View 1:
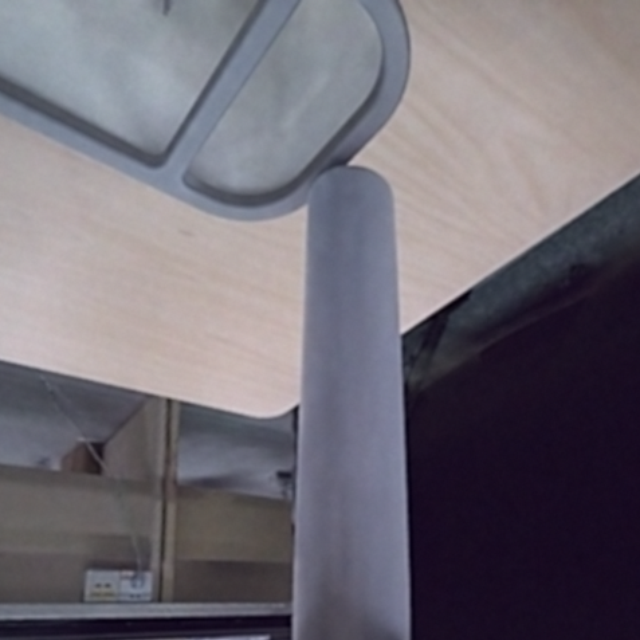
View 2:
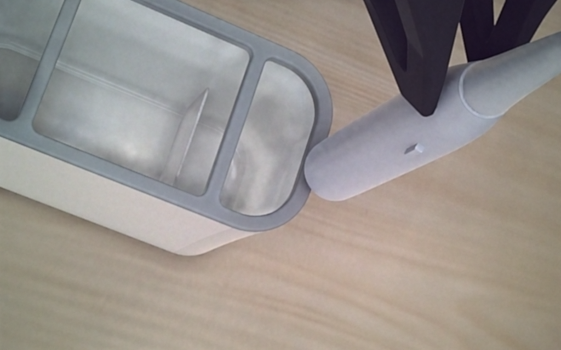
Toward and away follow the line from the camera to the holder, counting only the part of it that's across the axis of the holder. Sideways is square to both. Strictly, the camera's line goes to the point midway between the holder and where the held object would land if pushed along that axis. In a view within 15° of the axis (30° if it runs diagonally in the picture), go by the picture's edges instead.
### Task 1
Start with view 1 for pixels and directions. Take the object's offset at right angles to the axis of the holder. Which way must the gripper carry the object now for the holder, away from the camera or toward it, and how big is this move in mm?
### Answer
Toward the camera, 19.8 mm.

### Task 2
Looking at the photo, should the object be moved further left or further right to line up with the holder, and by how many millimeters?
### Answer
Further left, 15.5 mm

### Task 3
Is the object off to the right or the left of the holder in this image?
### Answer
The right

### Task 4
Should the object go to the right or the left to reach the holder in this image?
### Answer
The left

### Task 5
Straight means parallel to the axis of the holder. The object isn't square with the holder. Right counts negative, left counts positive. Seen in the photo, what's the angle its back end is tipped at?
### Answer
5°

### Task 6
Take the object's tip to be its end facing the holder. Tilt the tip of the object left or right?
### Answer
Left
